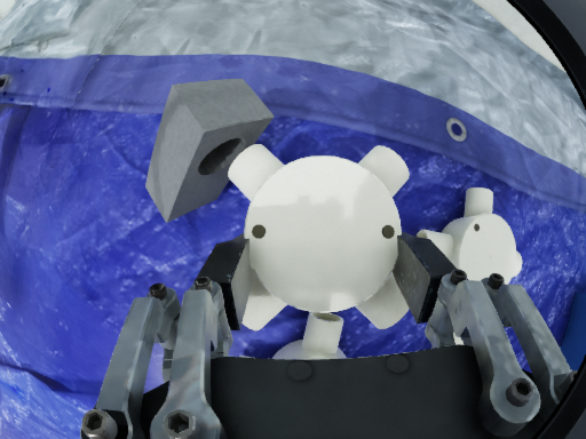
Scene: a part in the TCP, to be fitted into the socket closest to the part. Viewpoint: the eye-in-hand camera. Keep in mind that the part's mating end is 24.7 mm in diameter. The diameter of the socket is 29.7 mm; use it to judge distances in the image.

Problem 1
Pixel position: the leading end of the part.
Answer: x=245, y=161
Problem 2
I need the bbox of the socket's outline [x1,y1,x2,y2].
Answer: [198, 138, 245, 175]
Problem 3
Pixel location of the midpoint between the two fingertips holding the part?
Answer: x=320, y=228
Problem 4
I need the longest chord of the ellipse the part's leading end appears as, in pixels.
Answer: 47 px
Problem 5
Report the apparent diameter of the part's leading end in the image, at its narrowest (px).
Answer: 18 px
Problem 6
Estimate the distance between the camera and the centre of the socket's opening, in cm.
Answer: 14.3 cm
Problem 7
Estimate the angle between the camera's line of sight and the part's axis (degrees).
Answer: 67°
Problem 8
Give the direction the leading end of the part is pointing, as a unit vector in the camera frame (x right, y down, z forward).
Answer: [-0.70, -0.70, 0.12]
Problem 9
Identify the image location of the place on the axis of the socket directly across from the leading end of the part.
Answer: x=231, y=170
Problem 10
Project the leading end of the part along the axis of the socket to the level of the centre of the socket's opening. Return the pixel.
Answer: x=235, y=148
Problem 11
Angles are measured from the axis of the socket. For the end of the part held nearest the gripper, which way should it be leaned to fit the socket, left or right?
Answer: left
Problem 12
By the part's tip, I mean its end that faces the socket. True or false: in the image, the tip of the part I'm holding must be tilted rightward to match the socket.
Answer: True
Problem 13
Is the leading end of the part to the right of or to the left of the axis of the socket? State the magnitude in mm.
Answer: Right, 9 mm
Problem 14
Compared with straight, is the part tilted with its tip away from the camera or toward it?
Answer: It's tilted with its tip away from the camera.
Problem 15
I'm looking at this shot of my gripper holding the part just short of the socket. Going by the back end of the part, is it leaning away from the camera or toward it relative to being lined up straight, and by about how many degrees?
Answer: Toward the camera, 5°
